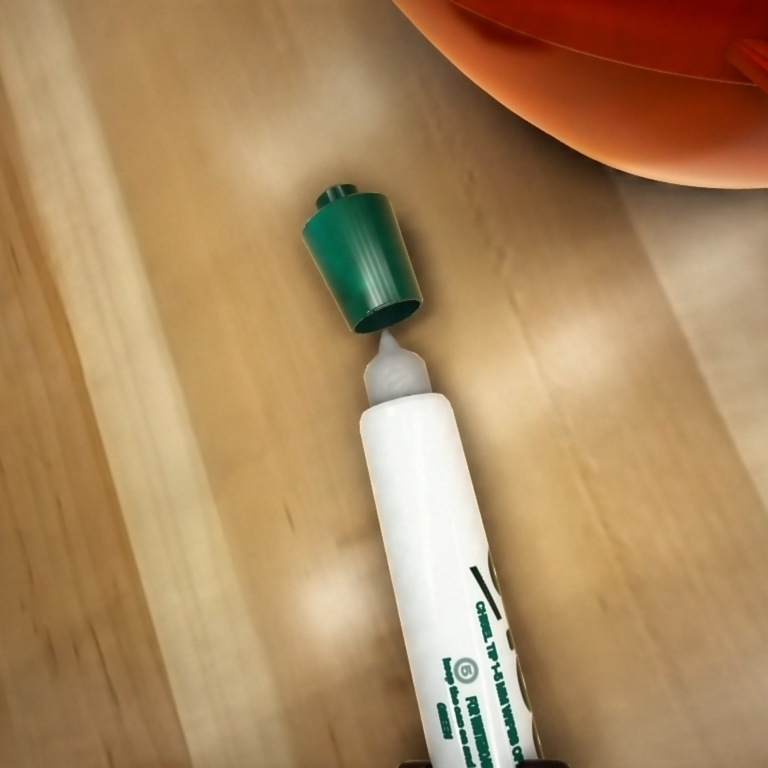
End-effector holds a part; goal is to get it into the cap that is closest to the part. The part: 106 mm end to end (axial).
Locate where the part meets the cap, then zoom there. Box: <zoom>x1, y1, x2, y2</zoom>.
<zoom>210, 220, 550, 560</zoom>
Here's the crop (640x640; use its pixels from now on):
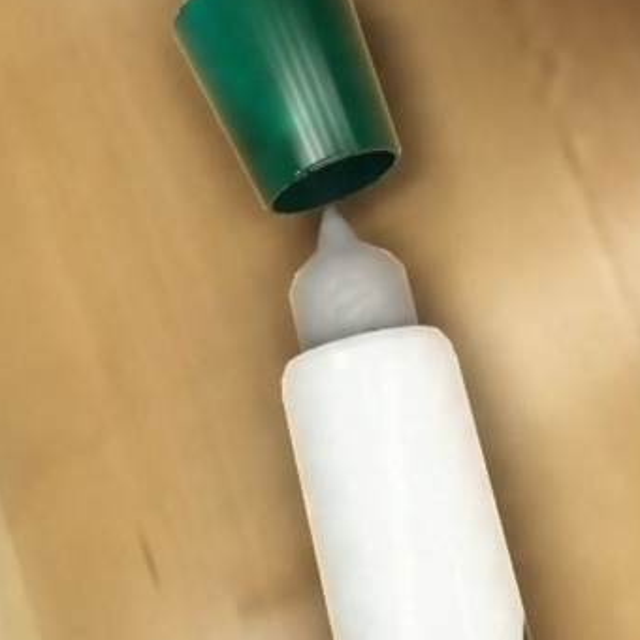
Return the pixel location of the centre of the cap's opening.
[334, 182]
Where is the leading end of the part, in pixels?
[329, 209]
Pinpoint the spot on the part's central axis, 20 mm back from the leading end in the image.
[375, 400]
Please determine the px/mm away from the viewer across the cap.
2.7
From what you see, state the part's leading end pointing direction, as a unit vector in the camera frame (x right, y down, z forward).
[-0.22, -0.94, 0.24]
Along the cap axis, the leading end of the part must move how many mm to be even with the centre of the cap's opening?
3.0 mm
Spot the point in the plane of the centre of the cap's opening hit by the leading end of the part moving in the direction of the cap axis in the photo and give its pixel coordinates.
[318, 183]
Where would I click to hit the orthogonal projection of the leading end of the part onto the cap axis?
[345, 209]
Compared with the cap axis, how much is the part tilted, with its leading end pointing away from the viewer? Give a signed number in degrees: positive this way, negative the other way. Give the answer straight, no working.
4.5
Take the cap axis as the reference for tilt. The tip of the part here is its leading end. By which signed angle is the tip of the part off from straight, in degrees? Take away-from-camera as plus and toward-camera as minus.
+4.5°
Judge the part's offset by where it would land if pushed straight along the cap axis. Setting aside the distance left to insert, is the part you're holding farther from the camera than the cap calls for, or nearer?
Nearer
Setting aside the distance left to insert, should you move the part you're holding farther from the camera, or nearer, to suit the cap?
Farther
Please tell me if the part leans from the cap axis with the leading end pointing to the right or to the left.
Right
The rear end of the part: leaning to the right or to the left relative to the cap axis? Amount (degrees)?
9.0 degrees left
